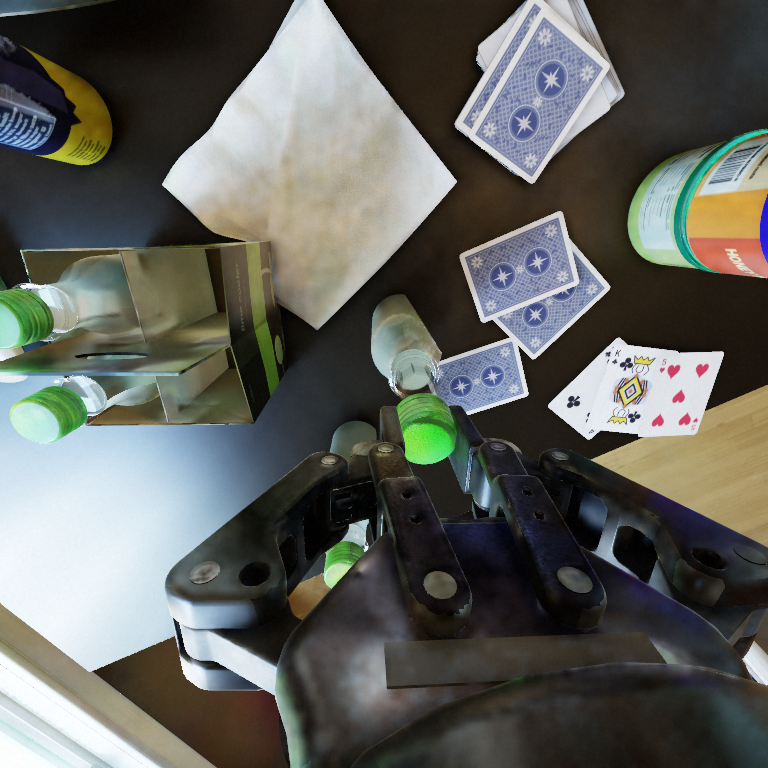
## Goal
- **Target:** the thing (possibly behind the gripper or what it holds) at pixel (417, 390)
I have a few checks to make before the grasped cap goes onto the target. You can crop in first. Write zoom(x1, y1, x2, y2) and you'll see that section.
zoom(370, 340, 480, 450)
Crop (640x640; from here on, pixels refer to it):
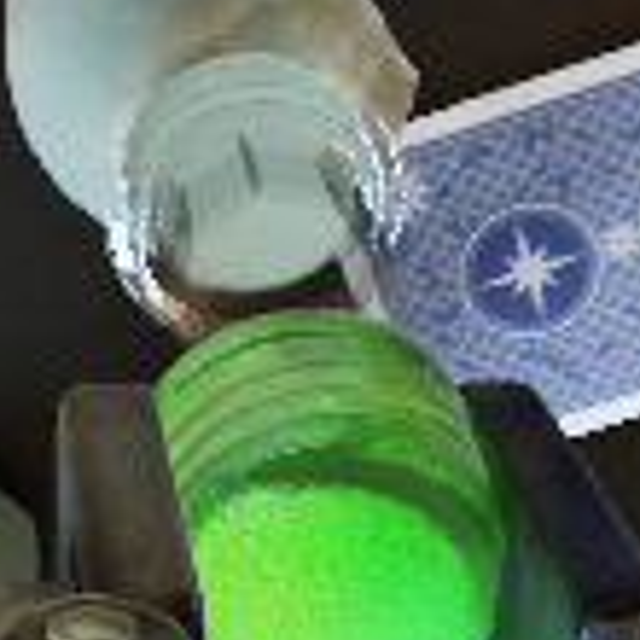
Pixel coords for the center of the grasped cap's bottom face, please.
[298, 447]
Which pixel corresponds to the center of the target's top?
[278, 292]
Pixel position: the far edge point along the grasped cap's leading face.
[332, 574]
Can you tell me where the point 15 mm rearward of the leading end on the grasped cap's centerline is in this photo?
[329, 571]
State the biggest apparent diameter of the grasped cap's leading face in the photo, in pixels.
339 px
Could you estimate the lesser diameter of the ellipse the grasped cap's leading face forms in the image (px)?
271 px
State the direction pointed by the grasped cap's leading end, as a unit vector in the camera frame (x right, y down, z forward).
[-0.06, -0.51, 0.86]
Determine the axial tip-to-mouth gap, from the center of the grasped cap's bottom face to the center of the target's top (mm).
26.0 mm
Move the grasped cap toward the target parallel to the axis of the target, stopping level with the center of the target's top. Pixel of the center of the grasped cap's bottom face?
[265, 313]
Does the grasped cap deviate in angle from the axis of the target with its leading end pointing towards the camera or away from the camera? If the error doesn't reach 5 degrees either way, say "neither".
towards
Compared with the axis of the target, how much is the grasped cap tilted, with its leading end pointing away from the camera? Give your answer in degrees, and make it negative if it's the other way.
-9
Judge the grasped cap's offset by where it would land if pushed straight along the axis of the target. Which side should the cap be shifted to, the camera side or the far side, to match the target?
The camera side, 1.6 mm.
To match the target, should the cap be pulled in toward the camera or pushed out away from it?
Pulled in
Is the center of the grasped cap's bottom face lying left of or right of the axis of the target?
left
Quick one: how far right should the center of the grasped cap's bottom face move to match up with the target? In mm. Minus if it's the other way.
+1.6
